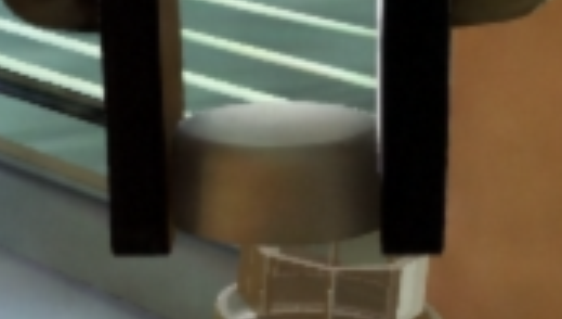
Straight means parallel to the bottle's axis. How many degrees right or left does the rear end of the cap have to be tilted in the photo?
5° right.

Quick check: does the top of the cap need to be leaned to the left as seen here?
No.

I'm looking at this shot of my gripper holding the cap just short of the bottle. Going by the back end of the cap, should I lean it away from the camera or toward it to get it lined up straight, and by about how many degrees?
Toward the camera, 2°

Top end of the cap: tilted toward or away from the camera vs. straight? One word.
away

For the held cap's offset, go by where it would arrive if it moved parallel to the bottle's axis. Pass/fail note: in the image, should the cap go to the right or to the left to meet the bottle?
To the right

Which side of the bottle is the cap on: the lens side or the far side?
the far side

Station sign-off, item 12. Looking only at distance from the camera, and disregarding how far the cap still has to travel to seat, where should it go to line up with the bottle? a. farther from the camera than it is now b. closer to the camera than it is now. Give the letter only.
b
